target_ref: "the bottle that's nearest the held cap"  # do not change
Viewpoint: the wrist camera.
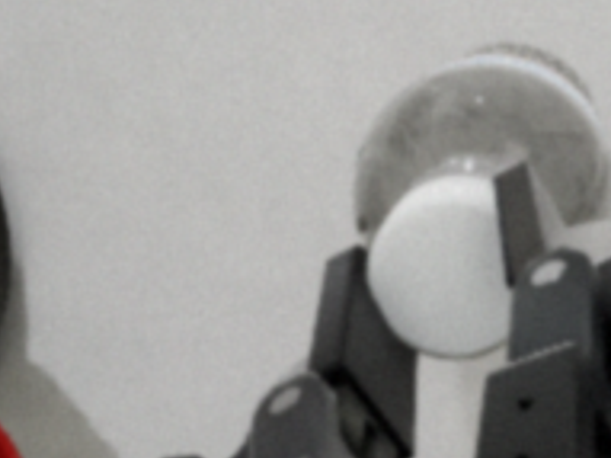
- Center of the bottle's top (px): (469, 237)
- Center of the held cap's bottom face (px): (460, 258)
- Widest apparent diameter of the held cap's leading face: 166 px
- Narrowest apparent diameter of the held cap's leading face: 159 px
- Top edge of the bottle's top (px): (468, 159)
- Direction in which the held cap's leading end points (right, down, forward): [0.05, -0.24, 0.97]
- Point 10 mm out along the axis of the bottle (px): (464, 248)
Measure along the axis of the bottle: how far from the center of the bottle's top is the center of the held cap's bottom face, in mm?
Unclear when looking along the axis: probably 23 to 46 mm. A look from the side would help.
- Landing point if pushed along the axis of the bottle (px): (472, 228)
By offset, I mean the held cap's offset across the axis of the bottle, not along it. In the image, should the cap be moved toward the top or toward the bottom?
Bottom
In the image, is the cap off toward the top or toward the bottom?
Top
